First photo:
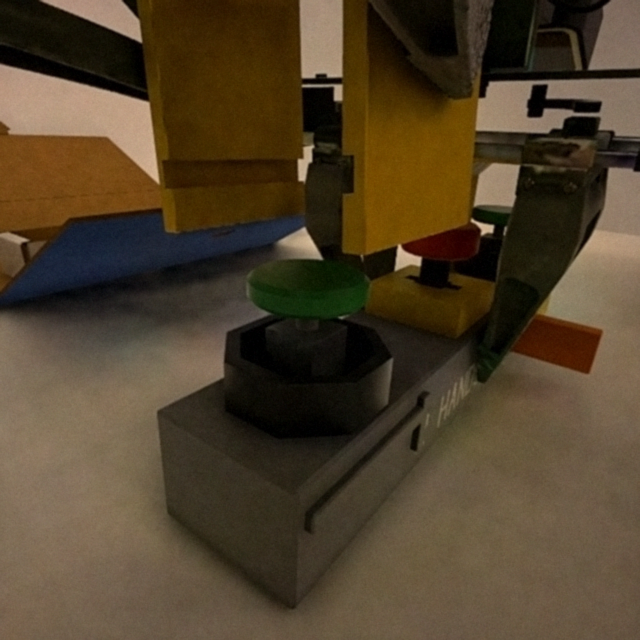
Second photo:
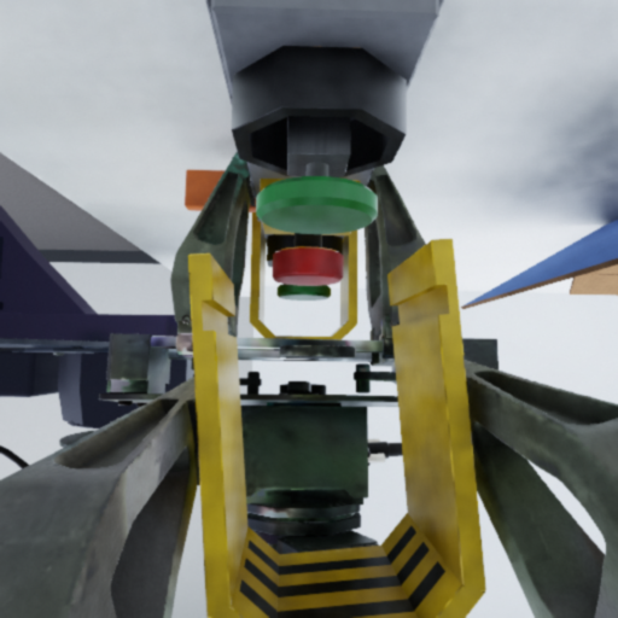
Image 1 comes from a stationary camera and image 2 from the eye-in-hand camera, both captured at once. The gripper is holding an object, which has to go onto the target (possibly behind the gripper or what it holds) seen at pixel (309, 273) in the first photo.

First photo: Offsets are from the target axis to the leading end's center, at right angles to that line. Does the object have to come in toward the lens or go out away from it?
in

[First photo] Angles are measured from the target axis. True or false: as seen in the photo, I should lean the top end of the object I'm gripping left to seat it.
False

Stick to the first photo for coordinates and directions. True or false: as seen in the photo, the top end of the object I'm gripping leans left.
True

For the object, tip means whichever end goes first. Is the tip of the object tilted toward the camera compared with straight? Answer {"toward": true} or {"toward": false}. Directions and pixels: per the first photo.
{"toward": true}

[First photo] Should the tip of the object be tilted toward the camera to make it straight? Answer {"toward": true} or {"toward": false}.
{"toward": false}

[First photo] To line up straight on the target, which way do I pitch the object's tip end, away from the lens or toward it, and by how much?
Away from the lens, 3°

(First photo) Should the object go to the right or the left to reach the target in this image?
The left

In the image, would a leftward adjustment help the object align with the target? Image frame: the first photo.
Yes
